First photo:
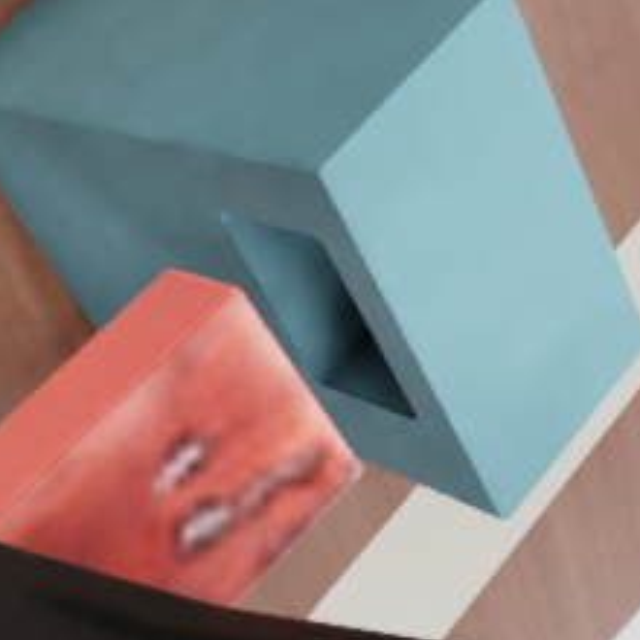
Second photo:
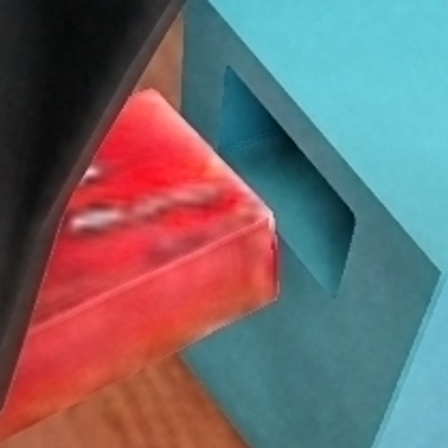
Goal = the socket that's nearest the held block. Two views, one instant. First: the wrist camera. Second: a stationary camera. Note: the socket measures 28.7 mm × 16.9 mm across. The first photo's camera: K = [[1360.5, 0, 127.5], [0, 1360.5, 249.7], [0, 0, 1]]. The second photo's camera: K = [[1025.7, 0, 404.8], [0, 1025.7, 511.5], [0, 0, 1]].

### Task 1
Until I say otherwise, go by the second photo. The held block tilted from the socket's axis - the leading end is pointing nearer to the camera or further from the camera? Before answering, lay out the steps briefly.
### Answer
If it were straight, the held block would be seen about 65° from end-on
It's seen about 69° from end-on
Its back end leans 69 - 65 = 4° further from the camera, so its leading end points nearer to the camera
=> nearer
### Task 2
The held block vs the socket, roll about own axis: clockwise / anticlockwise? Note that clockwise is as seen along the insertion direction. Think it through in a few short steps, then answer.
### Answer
Across its leading end, its midline runs from [162, 132] to [281, 258]
Matched to the socket, that would run from [161, 120] to [280, 269]
So it's rolled about 8° anticlockwise
=> anticlockwise
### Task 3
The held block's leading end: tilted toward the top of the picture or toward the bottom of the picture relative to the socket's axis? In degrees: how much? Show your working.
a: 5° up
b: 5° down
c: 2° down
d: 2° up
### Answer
Leading end at [219, 193]
20 mm back along its center line: [78, 256]
If it were straight, that would be at [77, 249]
The difference has a component of 7.3 px toward the bottom of the picture
At about 8.85 px/mm, that's 7.3 / 8.85 = 0.8 mm
Its back end leans asin(0.8 / 20) = 2° that way, so its leading end points toward the top of the picture
=> d
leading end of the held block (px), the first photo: [269, 365]
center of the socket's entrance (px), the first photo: [318, 317]
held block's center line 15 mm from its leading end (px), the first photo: [173, 460]
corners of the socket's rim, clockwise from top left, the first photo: [215, 211], [319, 237], [421, 423], [318, 384]
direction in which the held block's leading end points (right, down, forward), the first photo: [0.71, -0.65, 0.27]
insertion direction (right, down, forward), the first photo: [0.67, -0.67, 0.33]
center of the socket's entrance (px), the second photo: [282, 185]
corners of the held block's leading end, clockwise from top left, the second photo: [154, 81], [279, 210], [282, 301], [169, 178]
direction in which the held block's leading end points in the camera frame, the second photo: [0.78, -0.50, 0.37]
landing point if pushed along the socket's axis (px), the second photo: [276, 170]
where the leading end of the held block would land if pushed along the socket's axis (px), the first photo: [320, 310]
